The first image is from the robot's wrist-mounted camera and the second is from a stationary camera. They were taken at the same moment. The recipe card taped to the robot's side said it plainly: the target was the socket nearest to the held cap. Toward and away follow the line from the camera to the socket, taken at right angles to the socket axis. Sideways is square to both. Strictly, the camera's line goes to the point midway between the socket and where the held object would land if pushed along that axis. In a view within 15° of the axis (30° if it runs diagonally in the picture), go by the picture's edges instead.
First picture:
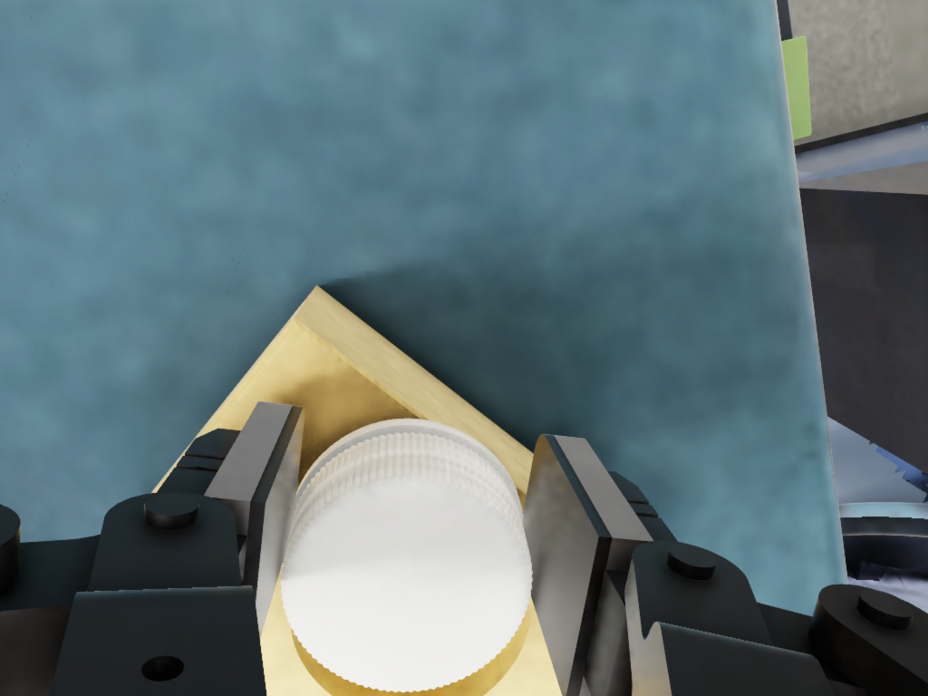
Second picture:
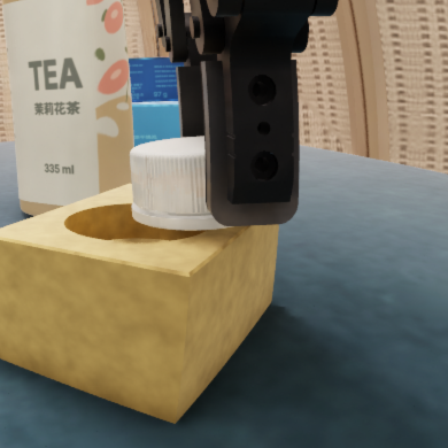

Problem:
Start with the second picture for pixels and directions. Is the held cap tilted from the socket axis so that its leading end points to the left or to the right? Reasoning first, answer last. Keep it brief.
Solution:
Leading end at (198, 211)
10 mm back along its center line: (196, 175)
If it were straight, that would be at (199, 175)
The difference has a component of 2.2 px to the left
At about 3.55 px/mm, that's 2.2 / 3.55 = 0.6 mm
Its rear end leans asin(0.6 / 10) = 3° that way, so its leading end points to the right
So: right
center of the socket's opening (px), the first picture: (412, 615)
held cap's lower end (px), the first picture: (407, 525)
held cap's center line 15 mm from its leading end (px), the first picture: (408, 575)
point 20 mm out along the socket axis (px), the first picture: (414, 690)
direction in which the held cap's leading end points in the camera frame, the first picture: [-0.08, -0.28, 0.96]
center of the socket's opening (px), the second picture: (138, 220)
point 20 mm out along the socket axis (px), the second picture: (137, 146)
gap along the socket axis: 1.5 mm
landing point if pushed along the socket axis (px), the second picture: (198, 216)
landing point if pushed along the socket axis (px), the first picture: (407, 521)
